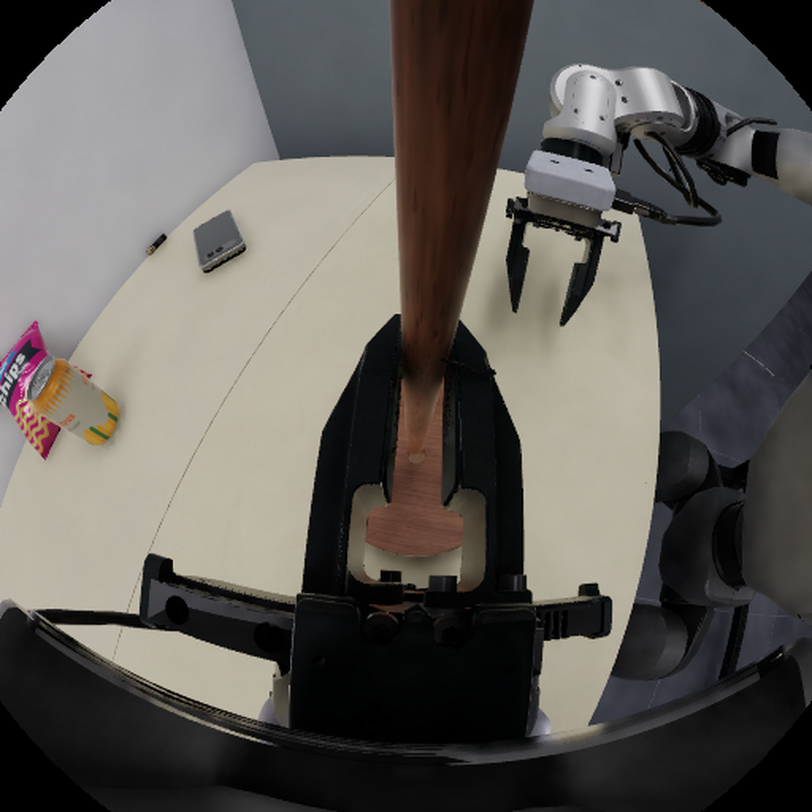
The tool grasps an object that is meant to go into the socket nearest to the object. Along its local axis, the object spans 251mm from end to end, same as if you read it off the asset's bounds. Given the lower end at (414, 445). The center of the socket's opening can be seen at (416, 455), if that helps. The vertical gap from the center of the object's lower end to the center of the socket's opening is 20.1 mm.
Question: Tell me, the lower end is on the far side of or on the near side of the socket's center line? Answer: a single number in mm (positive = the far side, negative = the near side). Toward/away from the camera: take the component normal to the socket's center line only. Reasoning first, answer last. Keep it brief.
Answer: Lower end at (414, 445), socket at (416, 455)
Gap along the axis ≈ 20.1 mm
Pushed straight in, it lands at (416, 455)
Its miss has a component of 0.1 px to the near side
Scale that way ≈ 1.29 px/mm
Offset = 0.1 / 1.29 = 0.1 mm
So: -0.1
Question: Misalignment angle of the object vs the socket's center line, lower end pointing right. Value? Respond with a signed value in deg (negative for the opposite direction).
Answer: -3
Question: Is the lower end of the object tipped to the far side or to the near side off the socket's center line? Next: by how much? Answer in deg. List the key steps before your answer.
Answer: If it were straight, the object would be seen about 21° from end-on
It's seen about 9° from end-on
Its tail end leans 21 - 9 = 12° to the near side, so its lower end points to the far side
So: 12 deg to the far side
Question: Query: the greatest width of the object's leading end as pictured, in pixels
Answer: 18
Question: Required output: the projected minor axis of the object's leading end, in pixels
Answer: 17
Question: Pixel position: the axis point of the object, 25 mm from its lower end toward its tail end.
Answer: (415, 439)
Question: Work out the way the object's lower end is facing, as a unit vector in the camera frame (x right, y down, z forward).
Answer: [0.01, 0.26, 0.96]
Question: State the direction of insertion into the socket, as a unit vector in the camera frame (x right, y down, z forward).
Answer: [0.09, 0.46, 0.89]
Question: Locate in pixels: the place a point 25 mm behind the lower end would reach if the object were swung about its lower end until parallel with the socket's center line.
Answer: (412, 431)
